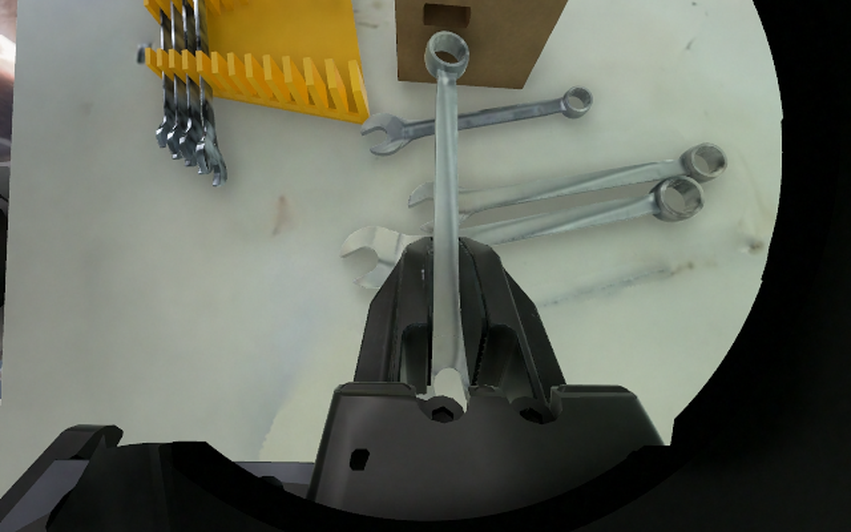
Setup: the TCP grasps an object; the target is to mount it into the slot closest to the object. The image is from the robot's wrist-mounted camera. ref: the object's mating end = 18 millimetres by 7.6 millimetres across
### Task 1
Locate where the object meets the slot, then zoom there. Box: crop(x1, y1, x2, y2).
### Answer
crop(310, 0, 530, 220)
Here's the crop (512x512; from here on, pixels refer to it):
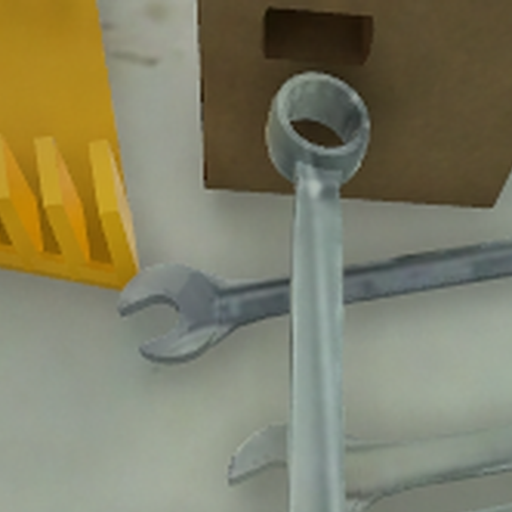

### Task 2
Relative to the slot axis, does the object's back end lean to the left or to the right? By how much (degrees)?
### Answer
0°

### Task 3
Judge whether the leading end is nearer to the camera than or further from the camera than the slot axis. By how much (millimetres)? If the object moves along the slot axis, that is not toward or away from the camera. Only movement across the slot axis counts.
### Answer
further, 6.2 mm

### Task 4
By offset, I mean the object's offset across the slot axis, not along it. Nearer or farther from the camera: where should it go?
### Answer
nearer

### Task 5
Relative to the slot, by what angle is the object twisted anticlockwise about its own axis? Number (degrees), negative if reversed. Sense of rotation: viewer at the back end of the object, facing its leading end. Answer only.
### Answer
-8

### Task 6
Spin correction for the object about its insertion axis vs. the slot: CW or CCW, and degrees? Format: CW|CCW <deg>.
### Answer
CCW 8

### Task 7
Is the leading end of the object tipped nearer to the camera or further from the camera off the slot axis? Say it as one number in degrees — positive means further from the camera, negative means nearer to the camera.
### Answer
2

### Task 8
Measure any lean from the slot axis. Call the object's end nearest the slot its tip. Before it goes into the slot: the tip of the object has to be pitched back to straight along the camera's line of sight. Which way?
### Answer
Toward the lens
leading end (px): (318, 90)
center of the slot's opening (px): (316, 37)
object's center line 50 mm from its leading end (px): (315, 342)
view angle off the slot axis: 41°
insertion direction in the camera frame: [0.02, -0.99, 0.15]
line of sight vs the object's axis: 41°
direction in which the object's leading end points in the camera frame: [0.02, -0.98, 0.20]
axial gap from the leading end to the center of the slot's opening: 3.9 mm
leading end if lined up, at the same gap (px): (316, 57)
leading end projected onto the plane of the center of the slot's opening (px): (318, 71)
